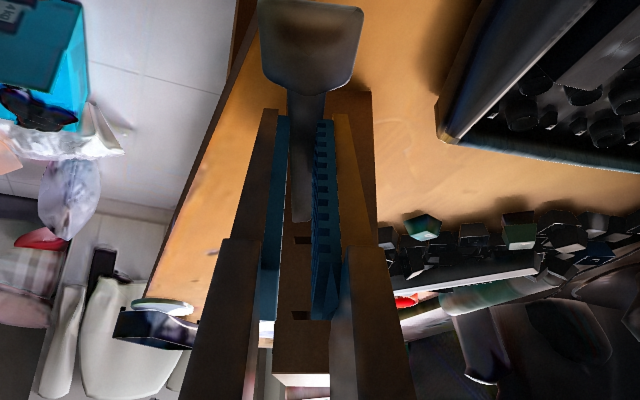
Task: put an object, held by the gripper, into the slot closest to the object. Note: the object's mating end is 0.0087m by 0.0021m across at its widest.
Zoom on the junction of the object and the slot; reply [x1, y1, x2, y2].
[250, 120, 440, 310]
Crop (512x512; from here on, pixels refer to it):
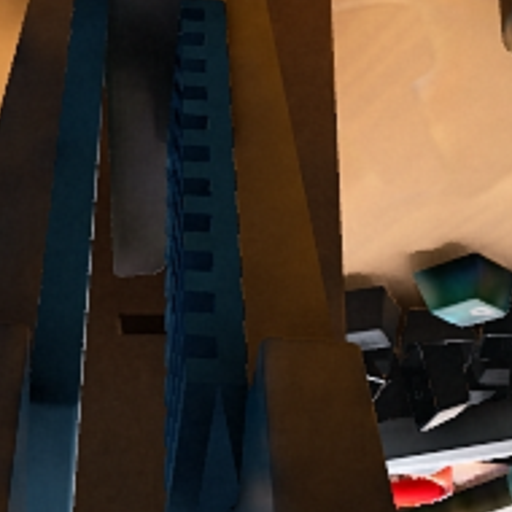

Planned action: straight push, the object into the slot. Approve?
No. Tilt the object's back end 8° left and 25° towards the camera, pivoting on its leading end. Shift the object 1 mm right and 3 mm away from the camera. Then guide it straight in.
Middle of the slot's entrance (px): [155, 324]
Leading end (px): [138, 273]
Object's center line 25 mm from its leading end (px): [149, 69]
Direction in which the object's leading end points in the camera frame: [-0.07, 0.79, 0.61]
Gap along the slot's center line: 23 mm
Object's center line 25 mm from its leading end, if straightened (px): [121, 160]
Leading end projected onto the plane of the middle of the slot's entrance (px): [149, 347]
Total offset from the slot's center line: 3 mm
